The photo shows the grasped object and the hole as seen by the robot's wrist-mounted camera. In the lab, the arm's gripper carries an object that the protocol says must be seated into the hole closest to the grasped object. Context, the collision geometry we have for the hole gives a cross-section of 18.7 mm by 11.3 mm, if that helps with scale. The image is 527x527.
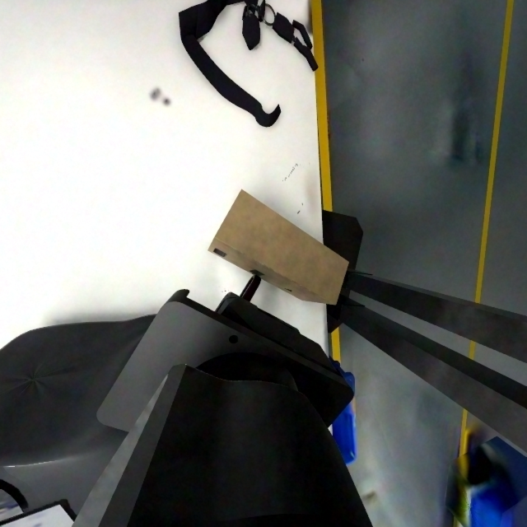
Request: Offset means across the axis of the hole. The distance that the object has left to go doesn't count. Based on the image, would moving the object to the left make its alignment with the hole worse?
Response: No
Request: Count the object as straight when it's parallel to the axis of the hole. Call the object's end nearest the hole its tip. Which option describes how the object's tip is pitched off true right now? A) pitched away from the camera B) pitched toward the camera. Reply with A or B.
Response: B
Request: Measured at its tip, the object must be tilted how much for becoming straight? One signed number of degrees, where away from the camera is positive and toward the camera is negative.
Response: +7°
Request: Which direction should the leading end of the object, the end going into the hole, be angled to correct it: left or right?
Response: left
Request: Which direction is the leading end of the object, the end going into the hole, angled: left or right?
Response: right
